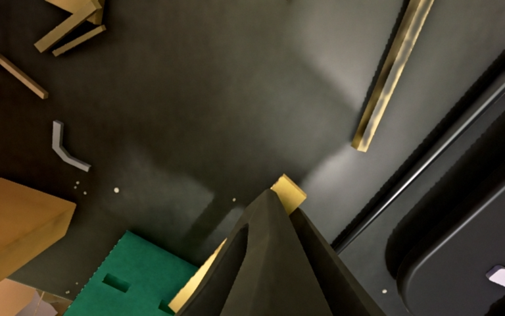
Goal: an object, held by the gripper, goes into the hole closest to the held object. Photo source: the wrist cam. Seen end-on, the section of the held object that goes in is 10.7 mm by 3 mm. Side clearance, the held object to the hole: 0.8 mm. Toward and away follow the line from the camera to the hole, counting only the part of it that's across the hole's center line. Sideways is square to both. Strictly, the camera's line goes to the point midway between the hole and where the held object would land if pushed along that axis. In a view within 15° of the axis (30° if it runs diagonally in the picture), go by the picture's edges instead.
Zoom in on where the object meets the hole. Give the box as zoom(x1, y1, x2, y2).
zoom(130, 216, 230, 316)
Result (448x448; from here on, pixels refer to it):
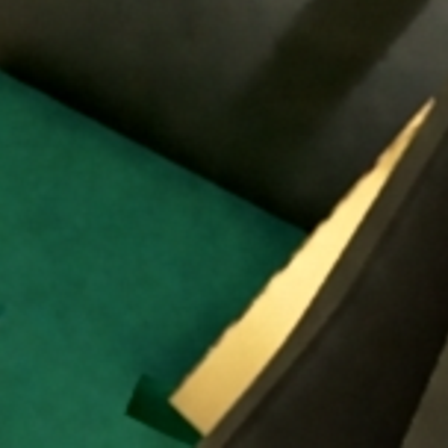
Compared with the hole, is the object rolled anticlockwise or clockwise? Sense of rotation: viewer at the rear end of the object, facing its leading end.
clockwise
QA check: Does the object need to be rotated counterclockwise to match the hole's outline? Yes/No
Yes
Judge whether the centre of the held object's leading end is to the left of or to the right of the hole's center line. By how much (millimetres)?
right, 3 mm
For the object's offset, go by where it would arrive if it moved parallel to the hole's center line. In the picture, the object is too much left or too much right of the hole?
Too much right
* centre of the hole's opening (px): x=183, y=417
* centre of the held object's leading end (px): x=211, y=425
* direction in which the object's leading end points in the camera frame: [-0.59, 0.72, 0.37]
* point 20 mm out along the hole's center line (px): x=272, y=321
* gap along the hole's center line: 2 mm
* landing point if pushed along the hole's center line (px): x=201, y=436
